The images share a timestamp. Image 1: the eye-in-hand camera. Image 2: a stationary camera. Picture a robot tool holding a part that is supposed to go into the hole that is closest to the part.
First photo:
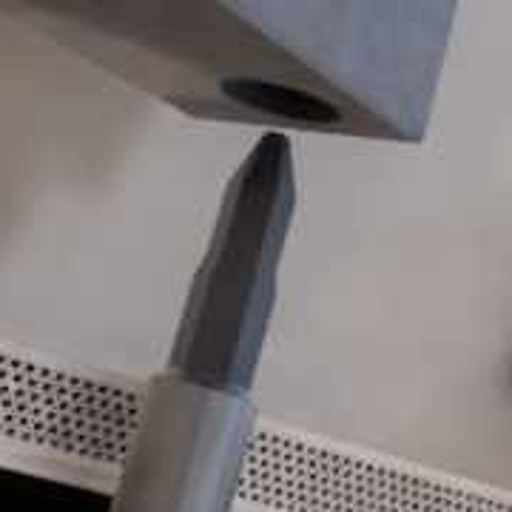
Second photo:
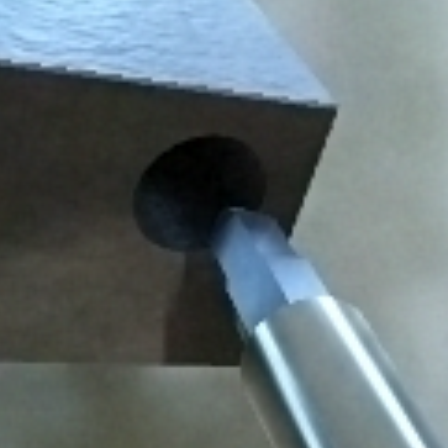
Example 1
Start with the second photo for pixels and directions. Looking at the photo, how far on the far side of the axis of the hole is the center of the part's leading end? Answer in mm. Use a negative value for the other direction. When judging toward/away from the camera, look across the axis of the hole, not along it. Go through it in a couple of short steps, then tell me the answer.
The second photo: leading end at [230, 217], hole at [201, 193]
The first photo: leading end at [277, 135], hole at [279, 101]
Let g be the gap along the axis, d the offset away from the second photo's camera, and s the offset to the right in the second photo
s ≈ 0.9 mm
In the second photo it looks 2.8 mm out along the axis: 0.56 g + 0.83 d = 2.8
In the first photo it looks 2.7 mm out along the axis: 0.97 g + 0.22 d + 0.04 s = 2.7
Solving: g = 2.3 mm, d = 1.8 mm
Answer: 1.8
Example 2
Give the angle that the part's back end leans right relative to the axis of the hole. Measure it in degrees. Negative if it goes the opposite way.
-2
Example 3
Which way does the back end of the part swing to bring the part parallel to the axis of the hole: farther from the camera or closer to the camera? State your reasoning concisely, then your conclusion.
If it were straight, the part would be seen about 35° from end-on
It's seen about 30° from end-on
Its back end leans 35 - 30 = 5° closer to the camera, so its leading end points farther from the camera
Answer: Farther
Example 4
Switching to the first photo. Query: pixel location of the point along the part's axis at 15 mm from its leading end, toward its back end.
[227, 309]
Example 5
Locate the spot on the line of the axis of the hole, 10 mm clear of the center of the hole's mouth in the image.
[248, 219]
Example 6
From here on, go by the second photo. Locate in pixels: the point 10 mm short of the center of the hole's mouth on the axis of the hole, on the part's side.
[241, 256]
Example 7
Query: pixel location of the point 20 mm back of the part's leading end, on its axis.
[299, 342]
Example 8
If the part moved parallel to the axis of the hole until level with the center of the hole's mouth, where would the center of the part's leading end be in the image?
[221, 202]
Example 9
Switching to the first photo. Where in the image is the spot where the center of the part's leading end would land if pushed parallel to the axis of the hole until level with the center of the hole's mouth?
[285, 108]
